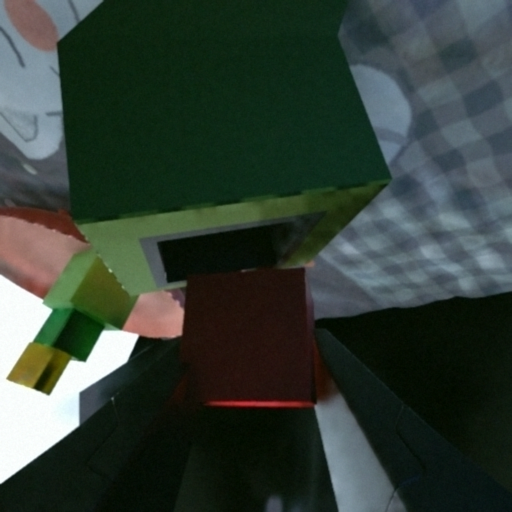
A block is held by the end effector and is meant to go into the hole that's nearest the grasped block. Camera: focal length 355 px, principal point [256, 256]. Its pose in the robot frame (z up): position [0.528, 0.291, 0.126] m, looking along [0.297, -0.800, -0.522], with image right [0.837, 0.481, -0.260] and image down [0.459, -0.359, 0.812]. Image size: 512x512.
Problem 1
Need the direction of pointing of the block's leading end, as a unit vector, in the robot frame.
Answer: [-0.29, 0.01, -0.96]
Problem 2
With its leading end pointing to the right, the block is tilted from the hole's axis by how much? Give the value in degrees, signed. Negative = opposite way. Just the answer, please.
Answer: 14
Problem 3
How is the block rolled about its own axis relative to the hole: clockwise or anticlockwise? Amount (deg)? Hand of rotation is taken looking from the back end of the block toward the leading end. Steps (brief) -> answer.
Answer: Across its leading end, its midline runs from [206, 293] to [309, 287]
Matched to the hole, that would run from [203, 286] to [307, 293]
So it's rolled about 22° anticlockwise
Answer: anticlockwise, 22°
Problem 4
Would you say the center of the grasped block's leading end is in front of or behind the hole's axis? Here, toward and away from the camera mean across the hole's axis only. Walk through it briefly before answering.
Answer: Leading end at [256, 290], hole at [229, 255]
Gap along the axis ≈ 7.3 mm
Pushed straight in, it lands at [251, 266]
Its miss has a component of 15.4 px away from the viewer
Scale that way ≈ 1.03 px/mm
Offset = 15.4 / 1.03 = 15.0 mm
Answer: behind
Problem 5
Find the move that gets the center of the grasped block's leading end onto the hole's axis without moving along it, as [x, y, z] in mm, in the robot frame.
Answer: [-10.0, 10.3, 6.3]
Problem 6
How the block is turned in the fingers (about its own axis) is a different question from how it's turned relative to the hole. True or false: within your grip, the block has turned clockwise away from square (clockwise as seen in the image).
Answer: False
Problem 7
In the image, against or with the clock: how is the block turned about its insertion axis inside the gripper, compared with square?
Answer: against the clock
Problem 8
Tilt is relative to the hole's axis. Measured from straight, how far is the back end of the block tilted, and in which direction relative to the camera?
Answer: 8°, toward the camera
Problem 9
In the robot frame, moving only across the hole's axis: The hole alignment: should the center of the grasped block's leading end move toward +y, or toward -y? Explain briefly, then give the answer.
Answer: Move to the right ≈ -4.9 mm, along [0.73, 0.51, -0.46]
Move away from the viewer ≈ -14.9 mm, along [0.43, -0.86, -0.27]
y: -4.9 × 0.51 + -14.9 × -0.86 = 10.3 mm
Answer: +y
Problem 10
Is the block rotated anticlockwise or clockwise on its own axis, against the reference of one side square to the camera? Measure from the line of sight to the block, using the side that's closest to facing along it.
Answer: anticlockwise
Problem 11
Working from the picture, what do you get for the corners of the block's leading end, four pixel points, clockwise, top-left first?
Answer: [187, 275], [304, 266], [313, 302], [222, 307]
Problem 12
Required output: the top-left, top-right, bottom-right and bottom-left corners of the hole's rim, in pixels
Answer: [156, 241], [310, 218], [277, 263], [167, 283]
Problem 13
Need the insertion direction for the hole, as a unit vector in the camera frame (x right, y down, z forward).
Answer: [-0.23, -0.93, 0.28]
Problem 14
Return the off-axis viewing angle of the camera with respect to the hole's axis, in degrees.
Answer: 73°
